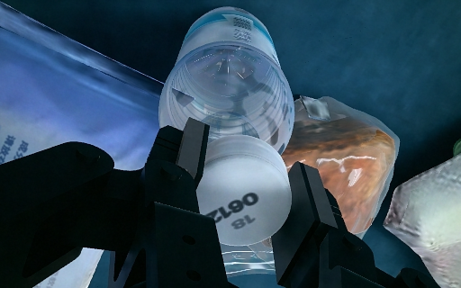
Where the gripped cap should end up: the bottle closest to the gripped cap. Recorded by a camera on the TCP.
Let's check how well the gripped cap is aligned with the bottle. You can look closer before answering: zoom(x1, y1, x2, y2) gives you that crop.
zoom(140, 20, 340, 220)
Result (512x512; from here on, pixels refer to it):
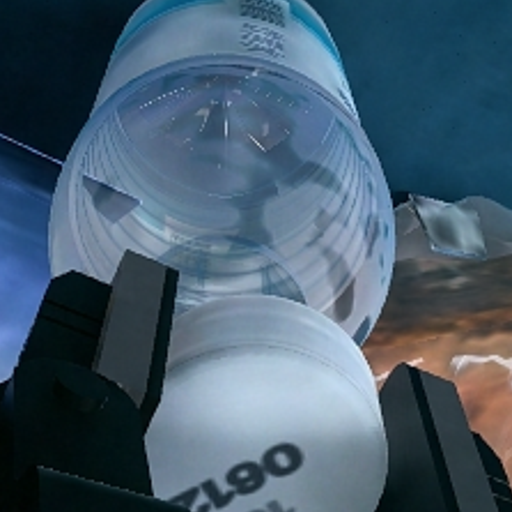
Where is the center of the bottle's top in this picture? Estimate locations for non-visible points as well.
[218, 366]
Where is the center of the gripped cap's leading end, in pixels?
[251, 404]
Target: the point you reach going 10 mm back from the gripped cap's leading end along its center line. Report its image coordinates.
[252, 445]
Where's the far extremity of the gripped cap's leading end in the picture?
[251, 510]
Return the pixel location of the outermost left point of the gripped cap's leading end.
[127, 404]
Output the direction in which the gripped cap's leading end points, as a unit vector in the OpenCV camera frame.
[0.01, -0.41, 0.91]
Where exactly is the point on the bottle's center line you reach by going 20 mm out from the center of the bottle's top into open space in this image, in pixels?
[217, 439]
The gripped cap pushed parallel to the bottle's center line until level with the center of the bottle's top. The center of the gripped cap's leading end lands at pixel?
[249, 345]
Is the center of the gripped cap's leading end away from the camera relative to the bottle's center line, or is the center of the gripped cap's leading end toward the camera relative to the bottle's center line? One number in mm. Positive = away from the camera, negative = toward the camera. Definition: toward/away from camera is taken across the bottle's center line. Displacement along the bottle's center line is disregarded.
-3.1
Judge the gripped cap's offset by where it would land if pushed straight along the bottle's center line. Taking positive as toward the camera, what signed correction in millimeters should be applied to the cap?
-3.1 mm
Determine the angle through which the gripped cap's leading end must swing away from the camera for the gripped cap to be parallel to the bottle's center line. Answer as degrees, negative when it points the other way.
0
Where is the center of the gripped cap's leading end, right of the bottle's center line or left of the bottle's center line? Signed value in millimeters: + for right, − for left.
4.2
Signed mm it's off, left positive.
-4.2 mm
